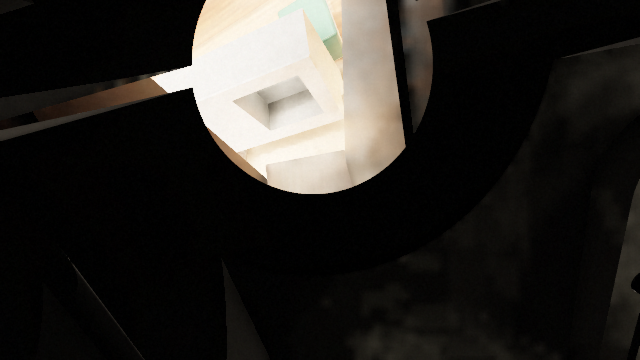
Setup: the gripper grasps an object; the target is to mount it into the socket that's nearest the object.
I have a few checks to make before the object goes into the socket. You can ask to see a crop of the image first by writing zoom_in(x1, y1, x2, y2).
zoom_in(120, 10, 380, 270)
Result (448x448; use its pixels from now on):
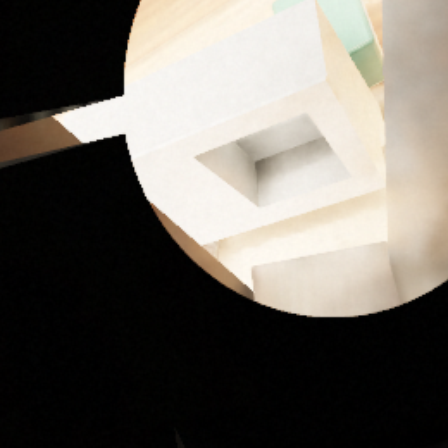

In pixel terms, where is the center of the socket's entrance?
(279, 167)

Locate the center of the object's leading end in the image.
(323, 278)

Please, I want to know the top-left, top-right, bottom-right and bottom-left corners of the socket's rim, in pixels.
(192, 156), (306, 112), (352, 177), (259, 208)

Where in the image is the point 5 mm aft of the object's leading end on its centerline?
(326, 297)

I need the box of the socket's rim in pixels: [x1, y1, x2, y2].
[192, 112, 352, 208]

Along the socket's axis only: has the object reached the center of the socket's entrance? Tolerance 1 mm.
No

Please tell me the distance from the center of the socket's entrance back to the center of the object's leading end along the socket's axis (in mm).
36 mm

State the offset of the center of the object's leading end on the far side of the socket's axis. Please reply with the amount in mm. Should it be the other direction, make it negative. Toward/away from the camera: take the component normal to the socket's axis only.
-6

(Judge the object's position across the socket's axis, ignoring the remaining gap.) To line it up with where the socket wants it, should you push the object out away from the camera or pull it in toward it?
Push out

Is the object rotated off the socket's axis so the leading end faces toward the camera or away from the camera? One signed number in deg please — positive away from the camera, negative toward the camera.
5

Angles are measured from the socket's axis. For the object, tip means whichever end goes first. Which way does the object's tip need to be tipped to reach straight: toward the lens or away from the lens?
Toward the lens, by 5°.

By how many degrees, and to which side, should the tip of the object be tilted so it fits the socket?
3° to the right

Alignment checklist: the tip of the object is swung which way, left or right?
left

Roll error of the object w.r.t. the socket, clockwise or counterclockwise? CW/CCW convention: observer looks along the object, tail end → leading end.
Clockwise

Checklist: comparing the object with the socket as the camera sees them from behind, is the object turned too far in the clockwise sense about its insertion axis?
Yes
